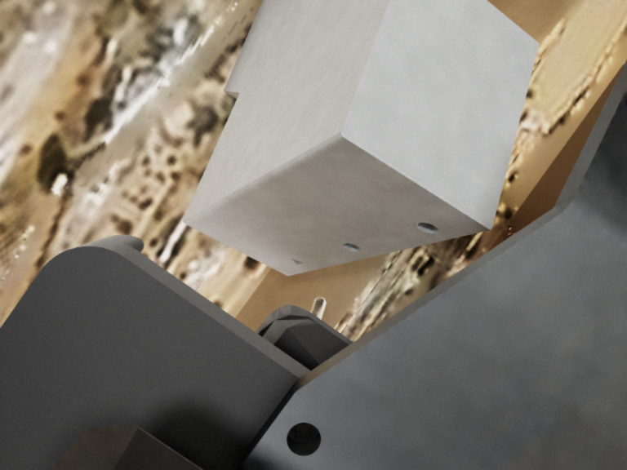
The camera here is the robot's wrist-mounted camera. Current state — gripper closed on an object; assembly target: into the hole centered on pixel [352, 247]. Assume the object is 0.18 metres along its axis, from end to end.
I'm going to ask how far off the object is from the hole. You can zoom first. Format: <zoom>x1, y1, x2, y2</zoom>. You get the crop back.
<zoom>290, 230, 390, 330</zoom>
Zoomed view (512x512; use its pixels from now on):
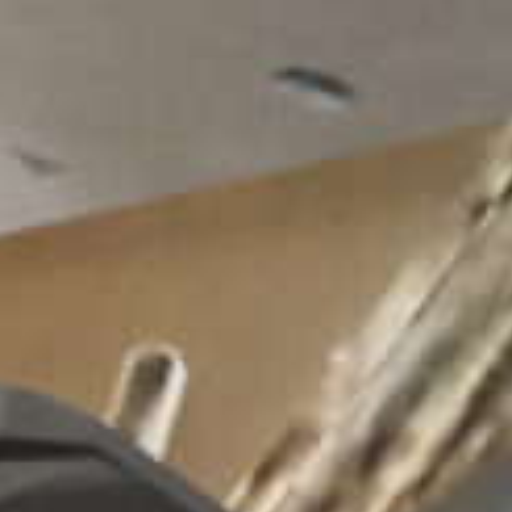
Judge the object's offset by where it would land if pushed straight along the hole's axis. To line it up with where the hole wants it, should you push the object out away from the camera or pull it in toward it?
Pull in
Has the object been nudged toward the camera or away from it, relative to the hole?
Away from it
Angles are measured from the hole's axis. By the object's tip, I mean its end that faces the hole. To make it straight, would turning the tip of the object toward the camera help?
Yes
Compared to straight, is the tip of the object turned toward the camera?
No
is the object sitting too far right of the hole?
no
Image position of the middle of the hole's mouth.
[319, 90]
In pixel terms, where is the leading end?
[161, 350]
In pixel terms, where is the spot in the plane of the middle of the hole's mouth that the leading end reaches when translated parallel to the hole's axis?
[224, 166]
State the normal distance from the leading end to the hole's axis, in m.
0.0175 m
